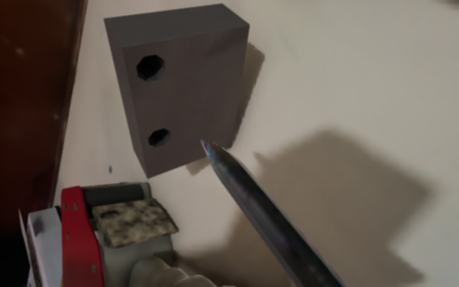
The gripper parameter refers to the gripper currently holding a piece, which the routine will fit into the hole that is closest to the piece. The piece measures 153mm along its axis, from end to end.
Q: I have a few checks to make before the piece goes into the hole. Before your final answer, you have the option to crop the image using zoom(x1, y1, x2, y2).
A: zoom(100, 30, 280, 210)
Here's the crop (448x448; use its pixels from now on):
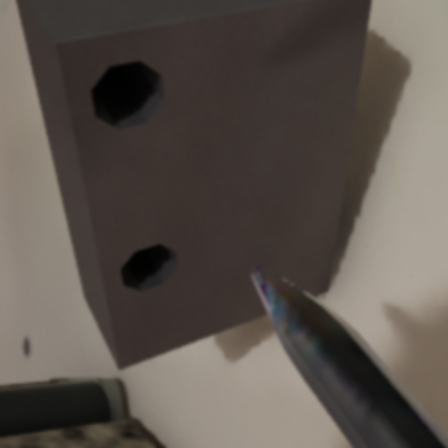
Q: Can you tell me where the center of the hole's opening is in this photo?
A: (129, 96)
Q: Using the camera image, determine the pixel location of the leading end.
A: (255, 268)
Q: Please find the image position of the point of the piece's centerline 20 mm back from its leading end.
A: (341, 368)
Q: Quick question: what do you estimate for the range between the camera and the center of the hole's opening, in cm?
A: 11.4 cm
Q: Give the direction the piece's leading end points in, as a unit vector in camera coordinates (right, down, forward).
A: [-0.53, -0.55, 0.65]
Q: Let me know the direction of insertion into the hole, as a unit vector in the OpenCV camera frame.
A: [-0.51, -0.66, 0.56]
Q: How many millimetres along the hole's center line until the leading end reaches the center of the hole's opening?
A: 38.3 mm
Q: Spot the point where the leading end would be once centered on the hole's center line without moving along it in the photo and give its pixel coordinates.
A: (240, 256)
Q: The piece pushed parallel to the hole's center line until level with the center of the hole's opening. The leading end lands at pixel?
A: (143, 110)
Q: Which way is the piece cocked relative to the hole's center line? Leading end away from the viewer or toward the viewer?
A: Away
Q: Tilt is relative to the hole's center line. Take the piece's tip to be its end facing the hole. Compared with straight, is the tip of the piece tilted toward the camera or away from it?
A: The tip is tilted 7.4° away from the camera.
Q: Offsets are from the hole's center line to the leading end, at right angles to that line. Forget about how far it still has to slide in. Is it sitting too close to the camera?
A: No
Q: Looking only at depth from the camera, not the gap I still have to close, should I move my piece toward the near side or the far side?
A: Toward the near side.
